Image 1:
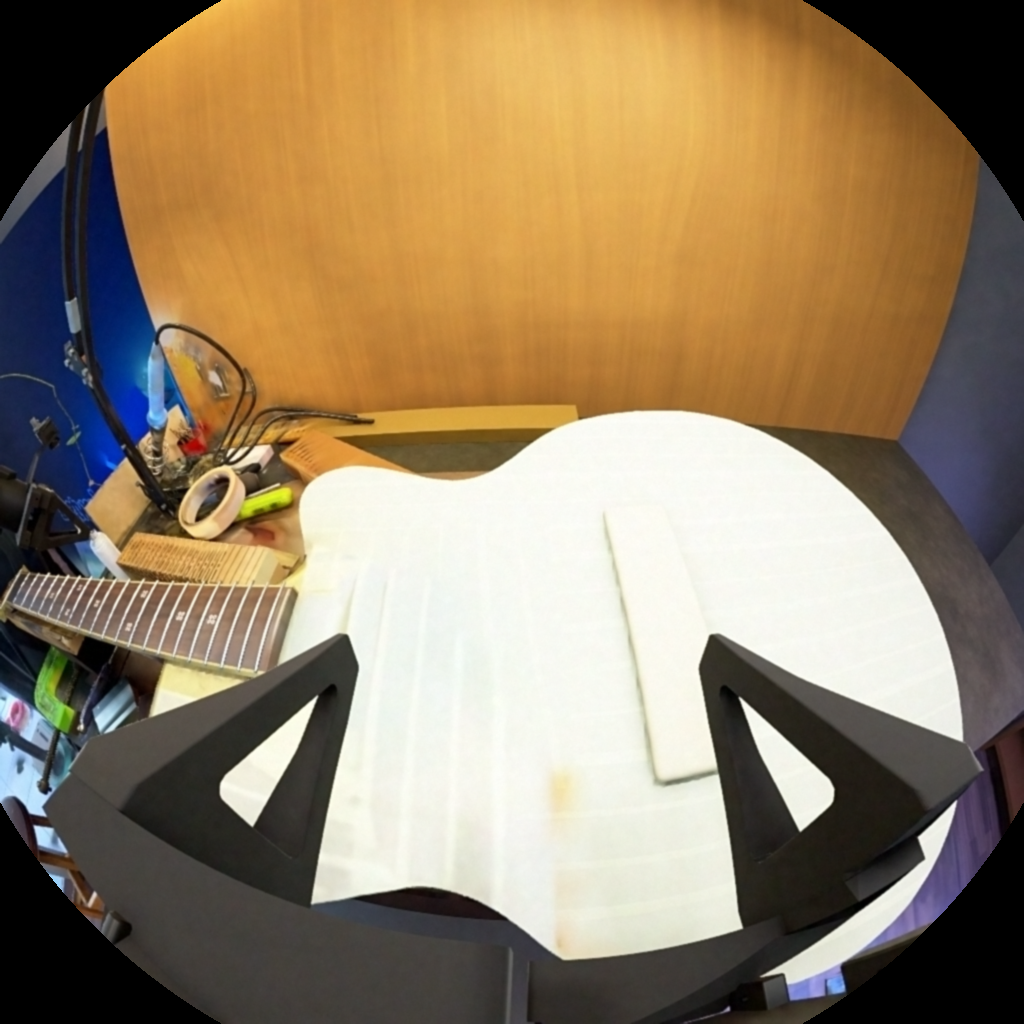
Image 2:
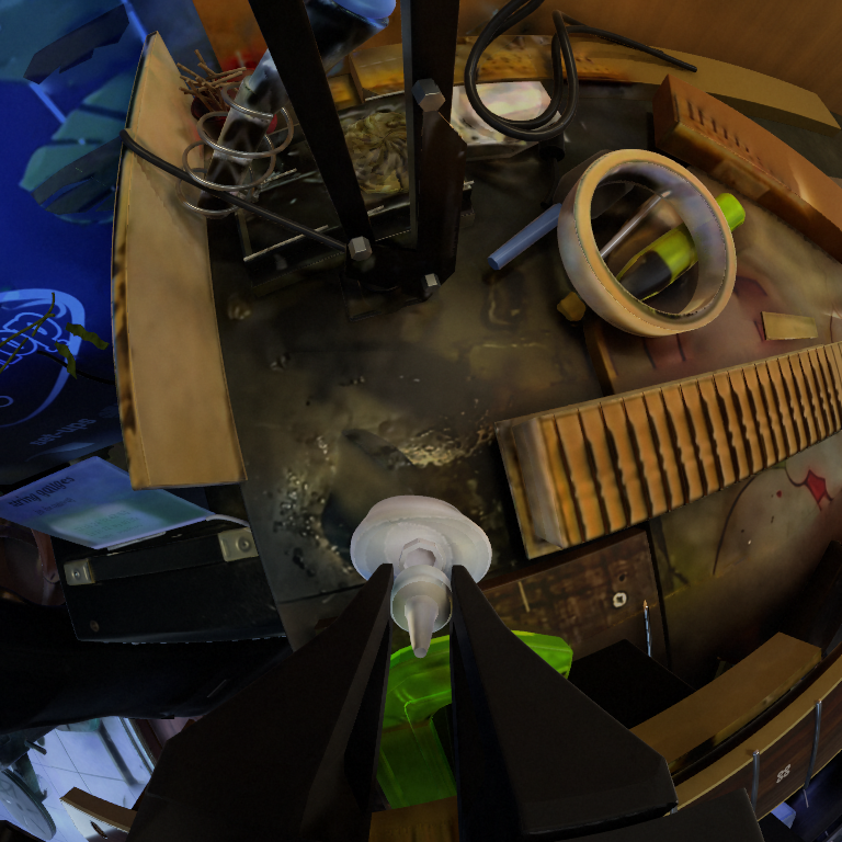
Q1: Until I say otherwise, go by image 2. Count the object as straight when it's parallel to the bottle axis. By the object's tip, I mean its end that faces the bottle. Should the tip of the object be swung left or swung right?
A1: It should be swung left.
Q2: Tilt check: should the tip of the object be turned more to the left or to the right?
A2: left
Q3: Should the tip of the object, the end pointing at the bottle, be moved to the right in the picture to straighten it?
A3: No
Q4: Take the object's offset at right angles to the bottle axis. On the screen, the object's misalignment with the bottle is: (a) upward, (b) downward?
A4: (b) downward
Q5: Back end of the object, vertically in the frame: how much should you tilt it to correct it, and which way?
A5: 3°, up
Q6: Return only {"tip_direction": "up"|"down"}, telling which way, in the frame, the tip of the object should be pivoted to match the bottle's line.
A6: {"tip_direction": "down"}
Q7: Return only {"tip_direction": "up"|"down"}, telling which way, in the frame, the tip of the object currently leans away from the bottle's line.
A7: {"tip_direction": "up"}
